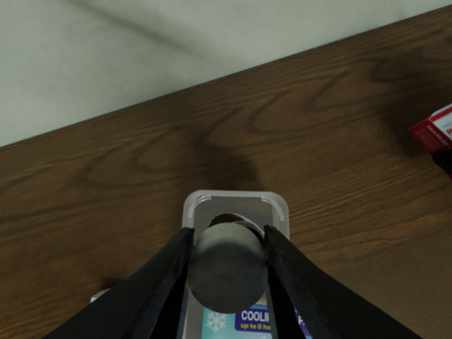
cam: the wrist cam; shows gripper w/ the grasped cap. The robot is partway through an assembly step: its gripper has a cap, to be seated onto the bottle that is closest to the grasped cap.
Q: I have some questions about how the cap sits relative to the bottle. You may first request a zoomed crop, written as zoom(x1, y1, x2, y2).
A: zoom(160, 200, 290, 330)
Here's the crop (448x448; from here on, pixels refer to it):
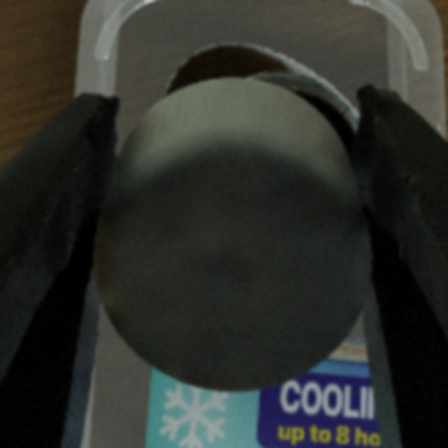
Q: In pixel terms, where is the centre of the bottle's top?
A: [285, 172]
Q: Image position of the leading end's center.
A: [233, 192]
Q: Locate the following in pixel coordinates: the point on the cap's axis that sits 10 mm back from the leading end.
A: [232, 239]
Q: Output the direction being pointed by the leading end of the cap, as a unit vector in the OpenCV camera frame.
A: [0.02, -0.12, 0.99]
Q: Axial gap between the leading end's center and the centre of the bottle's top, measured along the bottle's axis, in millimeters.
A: Hard to tell from nearly end-on: probably 13 to 26 mm. A side view would settle it.
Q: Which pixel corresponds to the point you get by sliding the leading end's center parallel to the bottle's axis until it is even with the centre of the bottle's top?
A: [234, 170]
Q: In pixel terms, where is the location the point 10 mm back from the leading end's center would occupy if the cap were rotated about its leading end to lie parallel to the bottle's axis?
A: [233, 208]
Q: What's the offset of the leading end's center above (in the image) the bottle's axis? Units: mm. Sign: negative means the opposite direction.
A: 0
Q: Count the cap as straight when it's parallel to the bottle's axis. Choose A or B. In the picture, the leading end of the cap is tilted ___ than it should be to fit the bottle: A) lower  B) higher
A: B
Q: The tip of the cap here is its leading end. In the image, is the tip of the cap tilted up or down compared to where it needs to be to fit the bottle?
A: up
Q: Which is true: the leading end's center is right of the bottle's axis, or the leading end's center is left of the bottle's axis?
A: left
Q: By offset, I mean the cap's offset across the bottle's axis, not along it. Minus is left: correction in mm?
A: 8 mm
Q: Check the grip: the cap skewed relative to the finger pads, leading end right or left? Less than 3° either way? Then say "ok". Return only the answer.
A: ok
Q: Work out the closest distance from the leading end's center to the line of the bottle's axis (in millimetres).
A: 8 mm
